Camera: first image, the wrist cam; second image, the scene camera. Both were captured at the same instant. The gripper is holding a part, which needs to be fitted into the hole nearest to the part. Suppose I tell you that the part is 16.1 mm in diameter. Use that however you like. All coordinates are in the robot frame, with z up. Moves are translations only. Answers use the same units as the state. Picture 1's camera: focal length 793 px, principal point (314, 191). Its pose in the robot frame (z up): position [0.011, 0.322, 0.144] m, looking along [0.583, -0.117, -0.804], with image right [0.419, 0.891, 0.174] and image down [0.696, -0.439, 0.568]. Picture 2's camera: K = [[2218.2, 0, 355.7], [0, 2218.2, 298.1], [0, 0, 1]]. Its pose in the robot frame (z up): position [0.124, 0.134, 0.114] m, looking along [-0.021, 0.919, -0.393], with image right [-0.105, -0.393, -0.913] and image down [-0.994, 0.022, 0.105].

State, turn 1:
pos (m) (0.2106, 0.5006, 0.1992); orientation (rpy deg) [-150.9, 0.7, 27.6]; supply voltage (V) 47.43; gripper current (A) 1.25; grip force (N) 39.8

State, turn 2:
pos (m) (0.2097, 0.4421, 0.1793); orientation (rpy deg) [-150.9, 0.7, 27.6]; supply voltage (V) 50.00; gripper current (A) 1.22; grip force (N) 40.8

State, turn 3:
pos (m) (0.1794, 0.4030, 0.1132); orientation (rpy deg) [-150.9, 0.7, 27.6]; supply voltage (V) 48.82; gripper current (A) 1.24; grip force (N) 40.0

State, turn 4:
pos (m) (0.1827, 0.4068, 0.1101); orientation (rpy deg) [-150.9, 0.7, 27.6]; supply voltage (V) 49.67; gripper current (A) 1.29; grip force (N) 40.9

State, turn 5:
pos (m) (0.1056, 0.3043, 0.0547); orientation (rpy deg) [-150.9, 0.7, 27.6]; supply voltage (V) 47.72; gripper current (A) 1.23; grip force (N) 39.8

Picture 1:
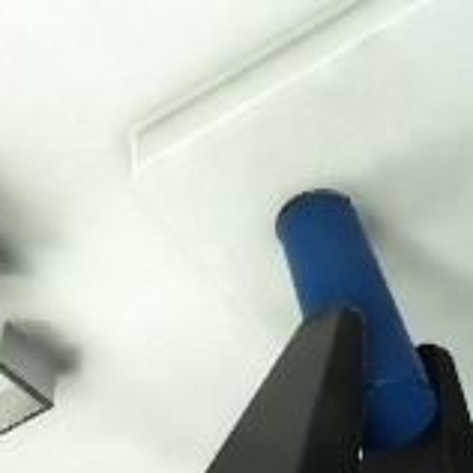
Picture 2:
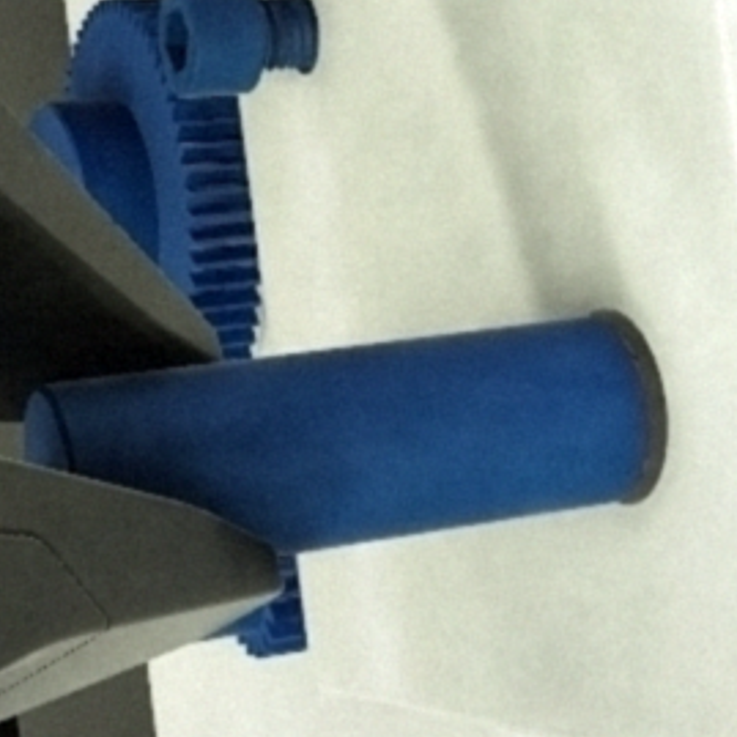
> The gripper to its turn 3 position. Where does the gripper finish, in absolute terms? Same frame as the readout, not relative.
(0.1794, 0.4030, 0.1132)

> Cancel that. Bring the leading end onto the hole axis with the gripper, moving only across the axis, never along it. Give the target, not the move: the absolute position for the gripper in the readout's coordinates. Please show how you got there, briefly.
Now at (0.1056, 0.3043, 0.0547)
Move by (0.0001, -0.0001, 0.0000)
x: 0.1056 + 0.0001 = 0.1057
y: 0.3043 - 0.0001 = 0.3042
z: 0.0547 + 0.0000 = 0.0547
Final answer: (0.1057, 0.3042, 0.0547)
